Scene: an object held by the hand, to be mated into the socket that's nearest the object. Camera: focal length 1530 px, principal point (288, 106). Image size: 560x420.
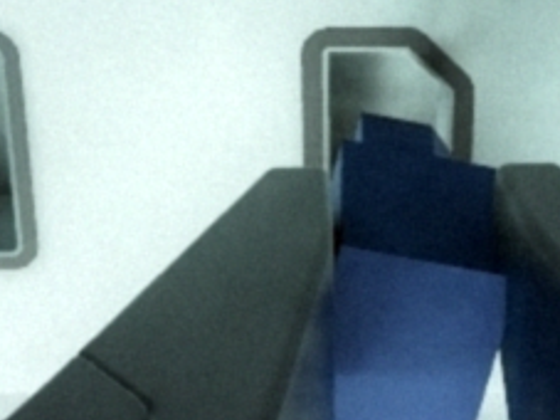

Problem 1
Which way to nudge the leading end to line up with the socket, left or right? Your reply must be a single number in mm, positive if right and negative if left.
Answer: 0.4

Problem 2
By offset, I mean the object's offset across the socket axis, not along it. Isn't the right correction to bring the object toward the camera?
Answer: Yes

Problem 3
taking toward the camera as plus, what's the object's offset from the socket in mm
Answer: -2.6 mm
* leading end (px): (386, 207)
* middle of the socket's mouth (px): (387, 151)
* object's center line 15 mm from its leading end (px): (391, 303)
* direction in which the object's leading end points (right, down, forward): [0.04, -0.42, 0.91]
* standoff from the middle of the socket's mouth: 5.5 mm
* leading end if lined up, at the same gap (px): (389, 179)
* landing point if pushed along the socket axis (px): (384, 178)
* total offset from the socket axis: 2.6 mm
